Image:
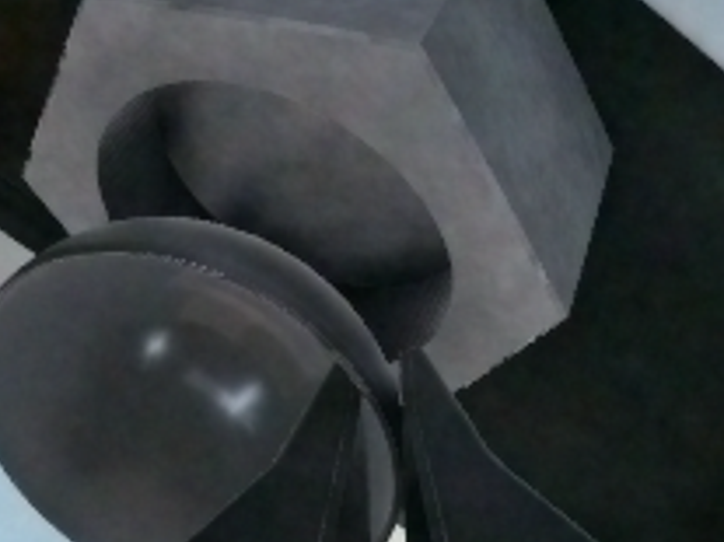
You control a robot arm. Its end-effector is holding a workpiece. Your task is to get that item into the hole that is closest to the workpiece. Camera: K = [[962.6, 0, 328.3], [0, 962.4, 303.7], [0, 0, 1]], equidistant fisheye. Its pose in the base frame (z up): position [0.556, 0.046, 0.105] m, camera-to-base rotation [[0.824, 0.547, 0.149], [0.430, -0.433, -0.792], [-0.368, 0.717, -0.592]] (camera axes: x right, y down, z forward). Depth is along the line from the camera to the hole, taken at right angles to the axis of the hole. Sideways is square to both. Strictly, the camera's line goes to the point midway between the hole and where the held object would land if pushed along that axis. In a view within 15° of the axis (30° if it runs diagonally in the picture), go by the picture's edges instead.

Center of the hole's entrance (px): x=265, y=240
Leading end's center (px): x=246, y=321
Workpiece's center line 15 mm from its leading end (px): x=205, y=391
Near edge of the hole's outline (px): x=336, y=117
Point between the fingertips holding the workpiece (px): x=387, y=399
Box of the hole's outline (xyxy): [96, 80, 452, 368]
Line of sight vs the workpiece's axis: 40 degrees
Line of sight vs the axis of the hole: 52 degrees
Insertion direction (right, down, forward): [0.37, -0.72, 0.59]
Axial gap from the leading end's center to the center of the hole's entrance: 5 mm
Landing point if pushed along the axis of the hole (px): x=261, y=294
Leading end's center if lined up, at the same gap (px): x=249, y=267
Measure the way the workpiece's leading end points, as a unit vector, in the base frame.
[0.04, -0.30, -0.95]
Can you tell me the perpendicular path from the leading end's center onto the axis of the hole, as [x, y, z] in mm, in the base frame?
[-4.0, 10.2, 0.0]
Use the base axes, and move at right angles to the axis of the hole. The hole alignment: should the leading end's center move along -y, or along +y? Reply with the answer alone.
+y
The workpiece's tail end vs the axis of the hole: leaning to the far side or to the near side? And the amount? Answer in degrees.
17 degrees to the near side
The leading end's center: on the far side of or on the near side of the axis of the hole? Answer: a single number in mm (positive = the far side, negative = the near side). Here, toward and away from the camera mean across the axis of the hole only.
10
